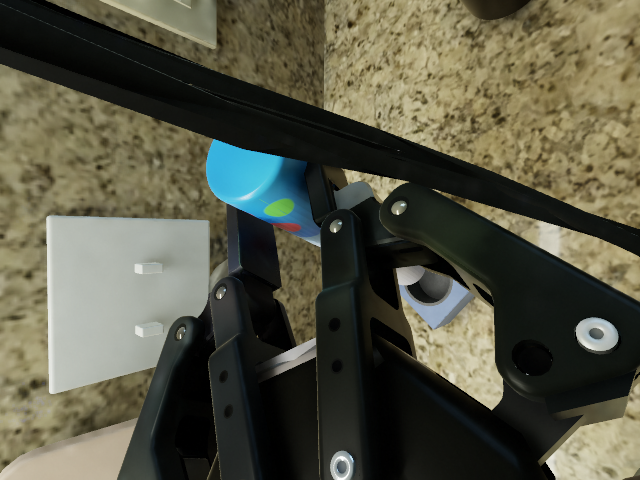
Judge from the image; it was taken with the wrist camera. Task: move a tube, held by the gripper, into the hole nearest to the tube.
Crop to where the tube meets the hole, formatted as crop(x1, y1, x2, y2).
crop(350, 200, 470, 320)
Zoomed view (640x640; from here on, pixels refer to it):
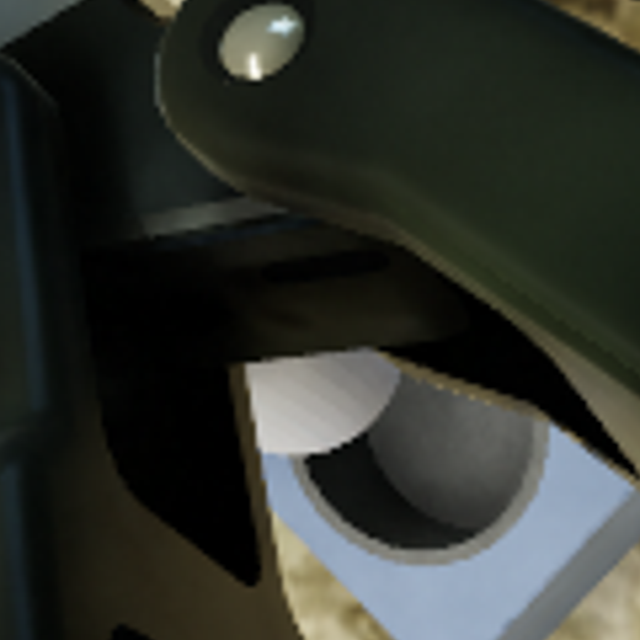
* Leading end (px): (297, 348)
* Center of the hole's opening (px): (408, 422)
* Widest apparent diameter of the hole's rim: 259 px
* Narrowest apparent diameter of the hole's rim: 233 px
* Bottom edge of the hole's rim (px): (434, 551)
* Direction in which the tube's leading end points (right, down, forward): [0.46, 0.22, 0.86]
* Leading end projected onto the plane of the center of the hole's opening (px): (326, 345)
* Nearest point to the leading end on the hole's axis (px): (380, 428)

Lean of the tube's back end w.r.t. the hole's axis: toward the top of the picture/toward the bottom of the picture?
Up

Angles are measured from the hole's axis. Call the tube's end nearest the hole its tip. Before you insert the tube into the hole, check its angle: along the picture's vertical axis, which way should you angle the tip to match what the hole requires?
Up

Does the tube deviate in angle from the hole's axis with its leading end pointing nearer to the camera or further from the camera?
Further

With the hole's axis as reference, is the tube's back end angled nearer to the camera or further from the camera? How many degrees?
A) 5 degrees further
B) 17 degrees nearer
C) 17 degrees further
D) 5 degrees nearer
B

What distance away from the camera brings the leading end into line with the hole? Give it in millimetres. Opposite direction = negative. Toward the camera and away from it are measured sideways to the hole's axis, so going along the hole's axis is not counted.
-11.7
